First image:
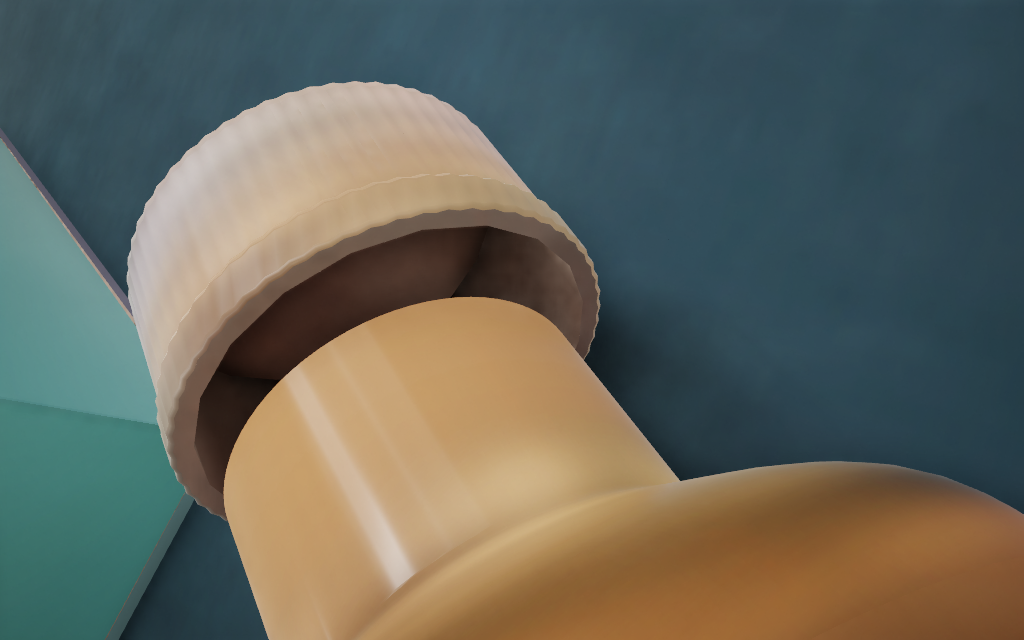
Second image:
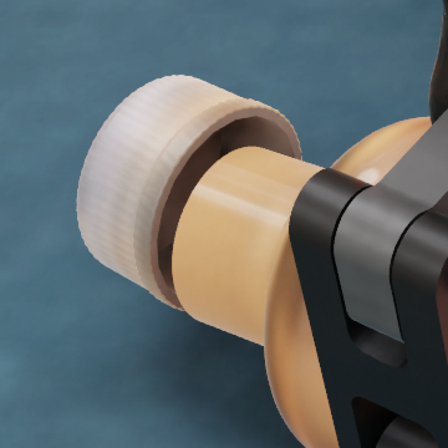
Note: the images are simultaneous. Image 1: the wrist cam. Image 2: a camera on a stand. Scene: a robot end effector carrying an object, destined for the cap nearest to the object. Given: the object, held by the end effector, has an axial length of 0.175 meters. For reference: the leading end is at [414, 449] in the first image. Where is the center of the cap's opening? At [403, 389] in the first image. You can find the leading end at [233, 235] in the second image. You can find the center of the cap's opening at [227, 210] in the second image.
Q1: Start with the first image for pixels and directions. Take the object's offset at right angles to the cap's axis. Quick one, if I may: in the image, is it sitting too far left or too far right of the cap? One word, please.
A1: left
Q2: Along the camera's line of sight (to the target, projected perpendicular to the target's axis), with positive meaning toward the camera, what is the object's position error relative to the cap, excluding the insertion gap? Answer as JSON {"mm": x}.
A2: {"mm": -3}
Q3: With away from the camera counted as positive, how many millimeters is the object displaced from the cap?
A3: 3 mm
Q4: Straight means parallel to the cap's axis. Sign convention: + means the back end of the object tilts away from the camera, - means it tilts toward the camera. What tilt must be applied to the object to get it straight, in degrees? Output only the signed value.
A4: +5.7
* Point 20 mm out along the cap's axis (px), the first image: [502, 571]
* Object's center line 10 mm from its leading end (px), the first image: [460, 532]
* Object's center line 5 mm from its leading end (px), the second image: [254, 243]
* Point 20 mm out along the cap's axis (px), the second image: [307, 250]
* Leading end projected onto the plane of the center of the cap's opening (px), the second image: [217, 227]
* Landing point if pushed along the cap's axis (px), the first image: [396, 416]
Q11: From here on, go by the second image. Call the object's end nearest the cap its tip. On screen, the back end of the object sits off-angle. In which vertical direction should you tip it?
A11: Down
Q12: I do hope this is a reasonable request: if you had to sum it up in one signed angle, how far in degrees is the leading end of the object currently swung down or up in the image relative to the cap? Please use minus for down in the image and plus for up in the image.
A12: -5.8°
